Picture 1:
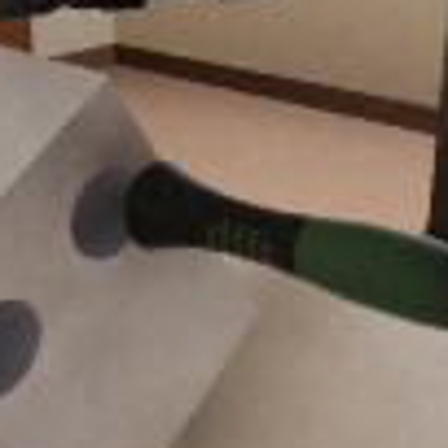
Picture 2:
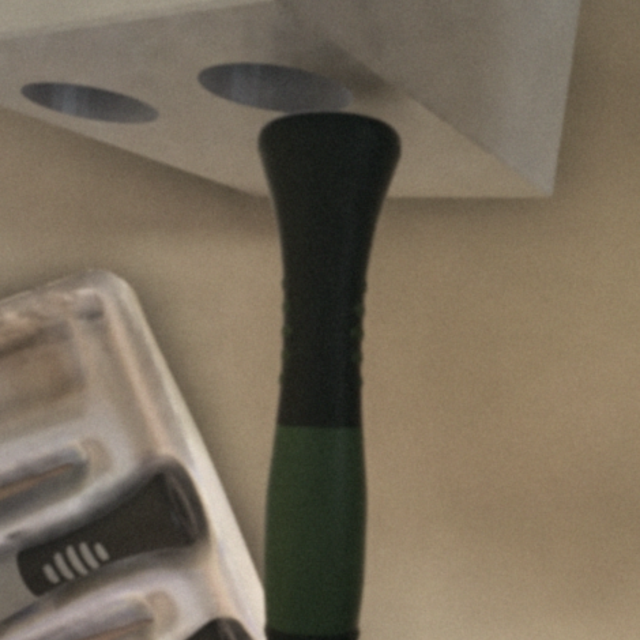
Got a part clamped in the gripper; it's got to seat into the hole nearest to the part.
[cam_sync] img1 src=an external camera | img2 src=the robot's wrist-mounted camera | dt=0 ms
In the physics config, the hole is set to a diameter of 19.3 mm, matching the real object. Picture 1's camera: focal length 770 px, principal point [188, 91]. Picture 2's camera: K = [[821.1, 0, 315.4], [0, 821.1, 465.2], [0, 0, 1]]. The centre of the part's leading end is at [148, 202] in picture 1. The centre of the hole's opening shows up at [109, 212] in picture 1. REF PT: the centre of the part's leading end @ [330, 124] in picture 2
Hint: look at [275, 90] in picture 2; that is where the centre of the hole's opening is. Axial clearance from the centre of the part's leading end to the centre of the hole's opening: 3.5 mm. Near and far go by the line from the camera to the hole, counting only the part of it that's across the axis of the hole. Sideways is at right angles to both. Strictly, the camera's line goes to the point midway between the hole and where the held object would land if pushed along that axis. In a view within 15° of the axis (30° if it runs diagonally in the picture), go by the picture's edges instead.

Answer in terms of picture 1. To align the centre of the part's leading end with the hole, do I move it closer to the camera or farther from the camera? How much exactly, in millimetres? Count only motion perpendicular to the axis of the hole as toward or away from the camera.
Closer, 5.3 mm

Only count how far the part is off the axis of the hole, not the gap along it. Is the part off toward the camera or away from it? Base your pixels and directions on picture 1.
away

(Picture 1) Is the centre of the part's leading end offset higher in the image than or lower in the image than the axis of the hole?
Higher

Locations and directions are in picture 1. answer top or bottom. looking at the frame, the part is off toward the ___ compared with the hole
top

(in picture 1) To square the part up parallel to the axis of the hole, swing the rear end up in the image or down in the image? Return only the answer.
Down

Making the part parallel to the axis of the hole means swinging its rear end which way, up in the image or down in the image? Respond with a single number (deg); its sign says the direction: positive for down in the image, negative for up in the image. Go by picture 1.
5.1

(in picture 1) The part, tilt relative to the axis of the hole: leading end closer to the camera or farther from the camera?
Closer

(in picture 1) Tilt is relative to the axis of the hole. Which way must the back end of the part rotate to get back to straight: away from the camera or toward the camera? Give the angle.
Toward the camera, 1.6°

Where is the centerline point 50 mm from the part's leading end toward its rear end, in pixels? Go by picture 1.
[382, 268]

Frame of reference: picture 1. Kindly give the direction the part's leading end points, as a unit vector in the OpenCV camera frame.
[-0.77, -0.12, 0.62]

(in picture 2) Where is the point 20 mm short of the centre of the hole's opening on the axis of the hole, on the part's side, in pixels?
[259, 255]

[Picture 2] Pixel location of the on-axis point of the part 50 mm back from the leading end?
[316, 524]

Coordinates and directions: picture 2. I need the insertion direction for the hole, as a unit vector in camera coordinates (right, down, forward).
[0.11, -0.98, -0.15]

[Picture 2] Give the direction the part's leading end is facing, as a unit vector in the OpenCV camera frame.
[0.03, -0.99, -0.10]

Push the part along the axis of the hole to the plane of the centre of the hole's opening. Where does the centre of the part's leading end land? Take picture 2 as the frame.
[333, 95]

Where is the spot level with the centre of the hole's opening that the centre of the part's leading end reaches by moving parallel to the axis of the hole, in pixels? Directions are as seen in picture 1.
[136, 197]
